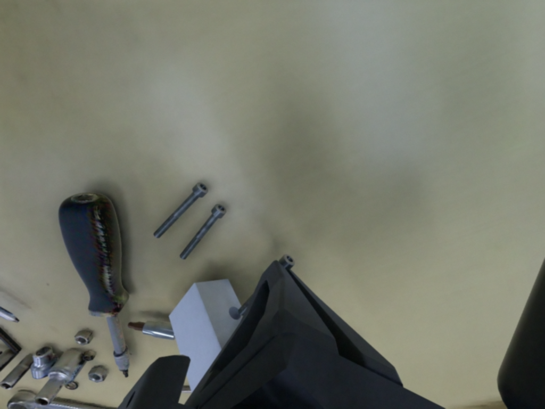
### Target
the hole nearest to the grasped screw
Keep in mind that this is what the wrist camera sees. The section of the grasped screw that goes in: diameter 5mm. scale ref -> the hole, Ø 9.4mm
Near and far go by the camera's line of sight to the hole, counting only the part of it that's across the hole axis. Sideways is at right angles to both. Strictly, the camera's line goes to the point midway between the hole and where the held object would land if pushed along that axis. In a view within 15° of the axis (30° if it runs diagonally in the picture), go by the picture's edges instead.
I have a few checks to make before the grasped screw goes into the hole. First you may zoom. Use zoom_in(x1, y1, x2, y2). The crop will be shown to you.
zoom_in(180, 260, 280, 360)
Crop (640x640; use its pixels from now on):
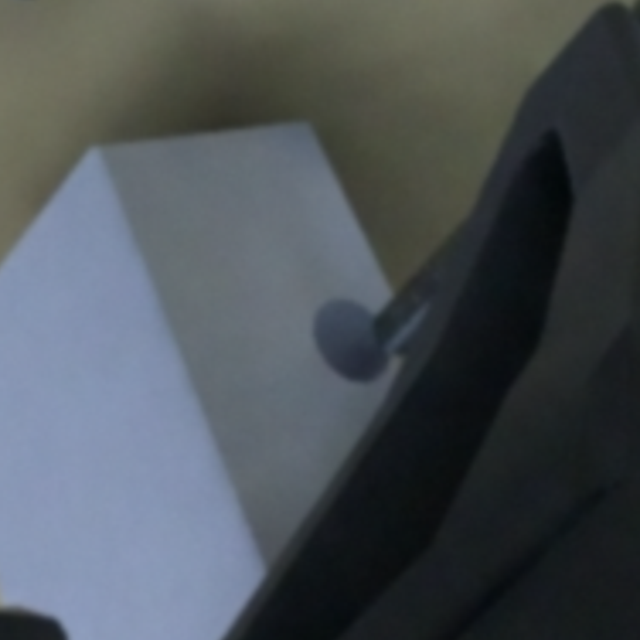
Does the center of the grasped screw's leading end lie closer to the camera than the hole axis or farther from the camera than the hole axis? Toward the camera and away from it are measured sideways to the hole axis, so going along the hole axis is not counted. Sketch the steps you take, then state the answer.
Leading end at (391, 336), hole at (352, 340)
Gap along the axis ≈ 5.9 mm
Pushed straight in, it lands at (359, 369)
Its miss has a component of 14.3 px closer to the camera
Scale that way ≈ 7.36 px/mm
Offset = 14.3 / 7.36 = 1.9 mm
=> Closer
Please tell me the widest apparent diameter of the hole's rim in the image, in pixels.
92
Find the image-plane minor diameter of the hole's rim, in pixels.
67
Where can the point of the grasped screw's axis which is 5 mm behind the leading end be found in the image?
(418, 306)
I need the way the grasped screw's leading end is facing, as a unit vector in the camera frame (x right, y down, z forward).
[-0.59, 0.74, 0.33]
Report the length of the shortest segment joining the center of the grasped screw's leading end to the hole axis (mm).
3.2
